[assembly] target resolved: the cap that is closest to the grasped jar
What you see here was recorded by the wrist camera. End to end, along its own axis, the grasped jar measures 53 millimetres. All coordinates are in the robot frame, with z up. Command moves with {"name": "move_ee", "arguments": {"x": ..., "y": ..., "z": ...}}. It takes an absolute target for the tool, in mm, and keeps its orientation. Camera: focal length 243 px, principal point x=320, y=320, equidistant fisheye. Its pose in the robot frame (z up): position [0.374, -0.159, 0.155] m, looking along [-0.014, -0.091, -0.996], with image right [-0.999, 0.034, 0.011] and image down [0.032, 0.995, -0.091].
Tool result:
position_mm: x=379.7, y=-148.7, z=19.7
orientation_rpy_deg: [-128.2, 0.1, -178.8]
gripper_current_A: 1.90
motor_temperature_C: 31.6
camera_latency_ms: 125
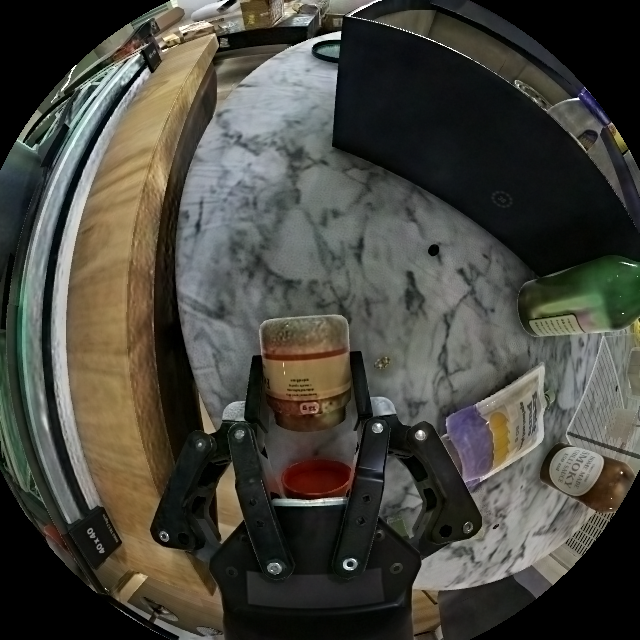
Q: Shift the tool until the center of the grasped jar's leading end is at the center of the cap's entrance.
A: {"name": "move_ee", "arguments": {"x": 377.7, "y": -108.3, "z": 16.1}}
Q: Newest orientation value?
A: [-128.2, 0.1, -178.8]
